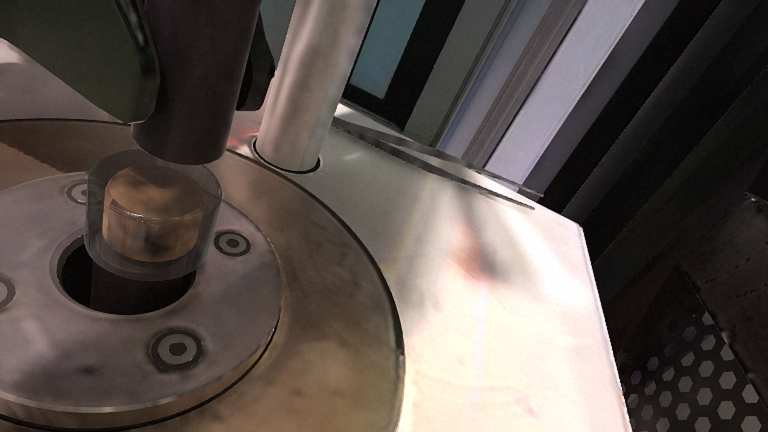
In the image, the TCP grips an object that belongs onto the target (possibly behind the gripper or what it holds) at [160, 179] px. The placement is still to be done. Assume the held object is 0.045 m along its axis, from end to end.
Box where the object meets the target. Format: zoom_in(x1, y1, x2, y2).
zoom_in(0, 0, 370, 370)
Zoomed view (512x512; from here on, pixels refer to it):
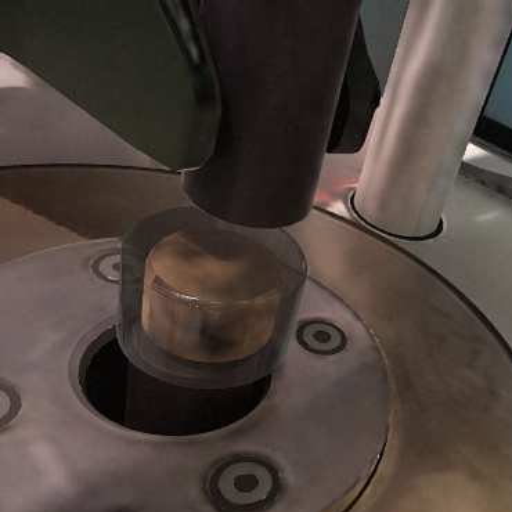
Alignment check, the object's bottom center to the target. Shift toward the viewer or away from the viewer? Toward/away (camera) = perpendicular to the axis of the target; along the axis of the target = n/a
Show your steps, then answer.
Bottom at [249, 195], target at [221, 248]
Gap along the axis ≈ 5.8 mm
Pushed straight on, it lands at [243, 227]
Its miss has a component of 24.8 px away from the viewer
Scale that way ≈ 3.89 px/mm
Offset = 24.8 / 3.89 = 6.4 mm
Answer: toward
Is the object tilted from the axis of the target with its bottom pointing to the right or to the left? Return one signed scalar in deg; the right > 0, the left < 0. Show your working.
Bottom at [249, 195]
20 mm back along its center line: [271, 69]
If it were straight, that would be at [271, 68]
The difference has a component of 0.5 px to the right
At about 8.37 px/mm, that's 0.5 / 8.37 = 0.1 mm
Its tail end leans asin(0.1 / 20) = 0° that way
Answer: 0
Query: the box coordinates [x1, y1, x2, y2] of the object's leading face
[181, 162, 310, 231]
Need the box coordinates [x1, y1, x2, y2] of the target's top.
[122, 201, 308, 304]
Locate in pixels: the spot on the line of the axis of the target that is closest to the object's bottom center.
[226, 215]
